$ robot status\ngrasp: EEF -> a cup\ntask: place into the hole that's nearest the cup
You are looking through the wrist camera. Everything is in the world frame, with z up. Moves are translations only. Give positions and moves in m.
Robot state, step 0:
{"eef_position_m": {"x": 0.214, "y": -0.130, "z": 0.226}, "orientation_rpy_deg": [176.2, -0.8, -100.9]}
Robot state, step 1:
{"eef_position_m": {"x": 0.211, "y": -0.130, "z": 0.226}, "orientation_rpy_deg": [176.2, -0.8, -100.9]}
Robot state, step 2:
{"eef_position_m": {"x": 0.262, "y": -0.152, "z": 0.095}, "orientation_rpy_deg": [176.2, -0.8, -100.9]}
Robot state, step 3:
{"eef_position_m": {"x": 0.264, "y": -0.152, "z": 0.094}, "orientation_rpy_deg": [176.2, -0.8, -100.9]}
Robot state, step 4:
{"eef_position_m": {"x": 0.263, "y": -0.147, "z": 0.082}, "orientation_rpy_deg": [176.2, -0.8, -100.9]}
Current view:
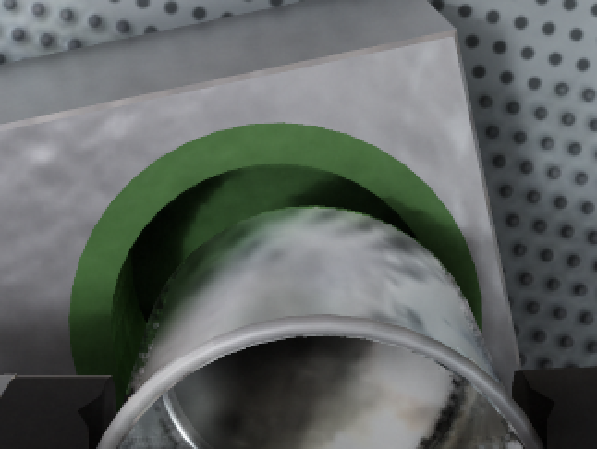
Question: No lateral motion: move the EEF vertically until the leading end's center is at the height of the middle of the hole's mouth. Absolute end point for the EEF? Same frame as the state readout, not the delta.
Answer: {"x": 0.263, "y": -0.147, "z": 0.076}
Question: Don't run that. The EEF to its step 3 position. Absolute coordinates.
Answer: {"x": 0.264, "y": -0.152, "z": 0.094}
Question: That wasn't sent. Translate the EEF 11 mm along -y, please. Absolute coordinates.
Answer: {"x": 0.263, "y": -0.158, "z": 0.082}
